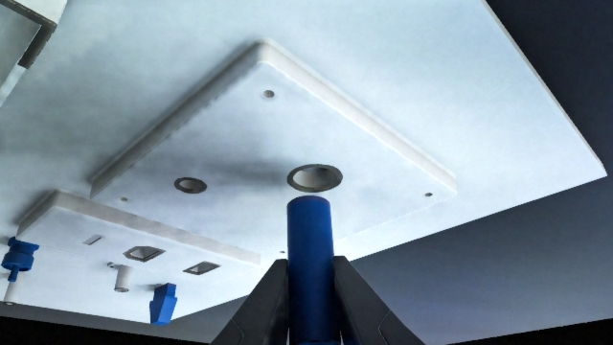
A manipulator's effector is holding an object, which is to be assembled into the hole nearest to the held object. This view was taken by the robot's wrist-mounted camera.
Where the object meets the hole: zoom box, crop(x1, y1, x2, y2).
crop(180, 55, 470, 345)
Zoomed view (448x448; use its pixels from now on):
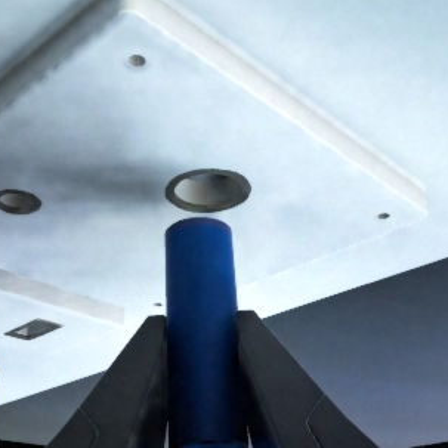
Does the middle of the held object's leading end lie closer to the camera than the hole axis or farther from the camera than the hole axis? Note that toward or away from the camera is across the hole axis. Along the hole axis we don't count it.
Closer
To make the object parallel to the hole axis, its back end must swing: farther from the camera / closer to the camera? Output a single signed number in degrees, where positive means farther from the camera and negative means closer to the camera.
1
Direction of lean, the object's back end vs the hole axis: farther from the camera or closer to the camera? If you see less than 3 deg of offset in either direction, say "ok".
ok
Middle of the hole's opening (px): (208, 191)
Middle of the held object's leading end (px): (198, 232)
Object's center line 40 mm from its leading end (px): (206, 403)
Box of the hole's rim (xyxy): [174, 173, 242, 207]
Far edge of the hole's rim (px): (208, 208)
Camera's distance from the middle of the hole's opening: 16.9 cm
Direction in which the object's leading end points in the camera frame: [-0.04, -0.84, 0.53]
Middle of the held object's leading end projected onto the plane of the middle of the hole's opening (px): (196, 185)
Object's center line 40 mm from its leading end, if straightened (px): (203, 404)
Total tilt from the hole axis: 1 deg
